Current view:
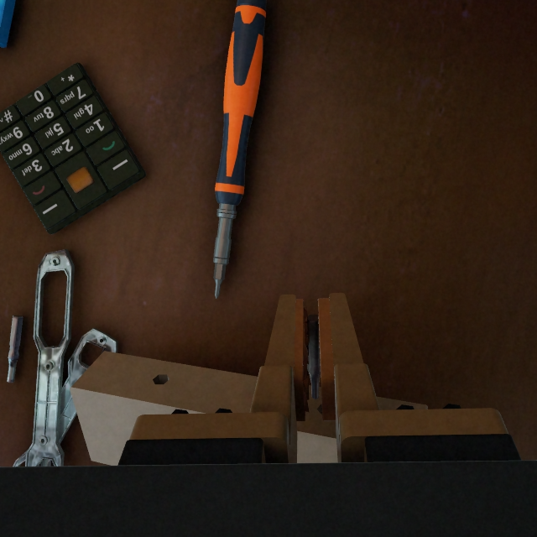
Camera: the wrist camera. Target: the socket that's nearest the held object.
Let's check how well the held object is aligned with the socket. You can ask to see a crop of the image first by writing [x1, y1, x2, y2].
[240, 290, 400, 450]
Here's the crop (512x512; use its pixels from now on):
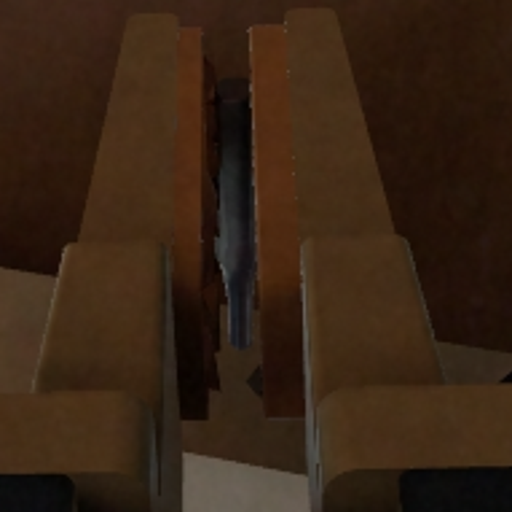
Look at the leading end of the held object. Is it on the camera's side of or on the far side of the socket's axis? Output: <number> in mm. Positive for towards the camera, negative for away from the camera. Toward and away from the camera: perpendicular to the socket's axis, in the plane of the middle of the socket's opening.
2
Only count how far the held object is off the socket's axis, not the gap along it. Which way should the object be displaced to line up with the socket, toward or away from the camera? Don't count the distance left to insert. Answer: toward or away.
away
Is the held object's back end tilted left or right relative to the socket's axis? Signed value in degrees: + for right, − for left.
0
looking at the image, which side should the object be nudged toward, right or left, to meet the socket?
right
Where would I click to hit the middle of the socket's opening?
(276, 381)
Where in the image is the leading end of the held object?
(241, 343)
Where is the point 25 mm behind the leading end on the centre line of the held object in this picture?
(235, 117)
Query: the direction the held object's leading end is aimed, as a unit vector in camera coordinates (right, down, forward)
[0.06, 0.88, 0.48]
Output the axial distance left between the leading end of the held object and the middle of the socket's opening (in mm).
6 mm
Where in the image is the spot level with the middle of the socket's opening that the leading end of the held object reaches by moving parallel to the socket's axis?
(243, 396)
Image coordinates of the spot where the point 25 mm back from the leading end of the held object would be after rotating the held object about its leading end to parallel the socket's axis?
(233, 119)
